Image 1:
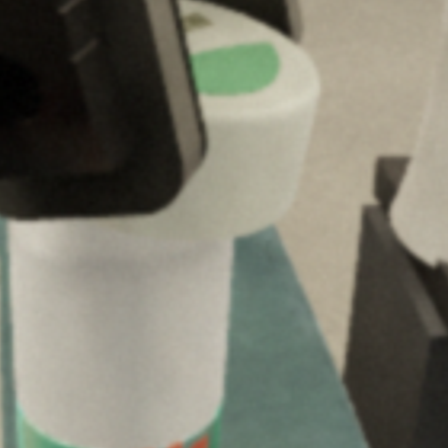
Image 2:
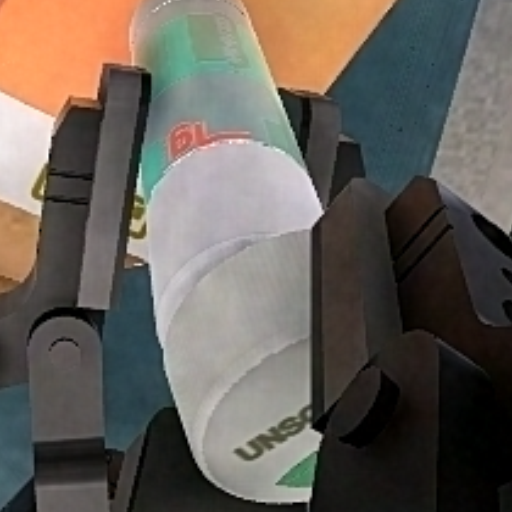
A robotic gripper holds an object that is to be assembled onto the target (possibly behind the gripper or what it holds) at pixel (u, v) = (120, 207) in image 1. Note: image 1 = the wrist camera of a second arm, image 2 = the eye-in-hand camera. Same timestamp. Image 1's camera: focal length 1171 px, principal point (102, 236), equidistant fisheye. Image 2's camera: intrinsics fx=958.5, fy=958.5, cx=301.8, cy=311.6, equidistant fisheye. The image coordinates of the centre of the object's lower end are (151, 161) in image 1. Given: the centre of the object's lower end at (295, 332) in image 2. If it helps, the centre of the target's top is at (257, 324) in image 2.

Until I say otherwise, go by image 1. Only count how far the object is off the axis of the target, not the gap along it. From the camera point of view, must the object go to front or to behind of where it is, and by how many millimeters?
To front, 2.7 mm

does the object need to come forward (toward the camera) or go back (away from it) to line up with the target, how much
forward, 2.7 mm
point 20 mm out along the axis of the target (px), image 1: (121, 30)
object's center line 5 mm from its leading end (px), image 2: (308, 362)
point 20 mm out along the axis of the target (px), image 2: (284, 442)

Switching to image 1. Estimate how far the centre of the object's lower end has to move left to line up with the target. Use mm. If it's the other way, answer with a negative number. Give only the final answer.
3.3

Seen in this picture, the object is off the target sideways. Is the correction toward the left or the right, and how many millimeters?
Toward the left, 3.3 mm

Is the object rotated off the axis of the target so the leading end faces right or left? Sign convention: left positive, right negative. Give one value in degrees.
9

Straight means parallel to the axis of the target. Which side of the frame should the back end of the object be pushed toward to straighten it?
Left
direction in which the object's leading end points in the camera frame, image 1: [-0.15, 0.83, 0.53]
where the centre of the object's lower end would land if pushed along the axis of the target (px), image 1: (151, 196)
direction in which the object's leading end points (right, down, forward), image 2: [-0.31, -0.68, 0.67]

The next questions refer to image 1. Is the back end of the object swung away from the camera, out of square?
No

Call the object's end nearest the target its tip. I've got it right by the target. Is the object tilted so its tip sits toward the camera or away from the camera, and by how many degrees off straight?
Tip away from the camera, 4°
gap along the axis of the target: 4.2 mm
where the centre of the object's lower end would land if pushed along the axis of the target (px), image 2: (289, 310)

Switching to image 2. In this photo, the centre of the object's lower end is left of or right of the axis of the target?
right
